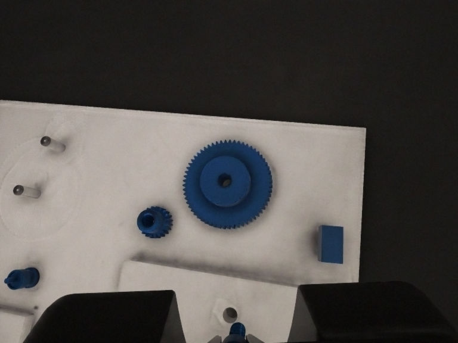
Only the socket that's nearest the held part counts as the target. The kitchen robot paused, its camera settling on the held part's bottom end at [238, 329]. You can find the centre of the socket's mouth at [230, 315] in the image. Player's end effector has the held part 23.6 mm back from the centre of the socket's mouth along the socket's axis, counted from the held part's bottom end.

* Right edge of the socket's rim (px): [237, 315]
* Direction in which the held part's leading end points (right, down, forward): [0.10, 0.09, 0.99]
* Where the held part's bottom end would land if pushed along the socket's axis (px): [242, 319]
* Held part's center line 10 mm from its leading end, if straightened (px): [235, 335]
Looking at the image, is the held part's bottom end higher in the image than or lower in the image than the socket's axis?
Lower
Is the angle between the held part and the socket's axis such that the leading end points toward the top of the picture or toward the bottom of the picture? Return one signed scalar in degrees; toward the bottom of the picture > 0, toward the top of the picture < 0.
-8
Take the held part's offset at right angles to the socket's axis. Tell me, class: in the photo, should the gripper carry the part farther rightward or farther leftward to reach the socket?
It should carry it farther leftward.
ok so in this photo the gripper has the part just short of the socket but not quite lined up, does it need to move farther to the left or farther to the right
farther to the left
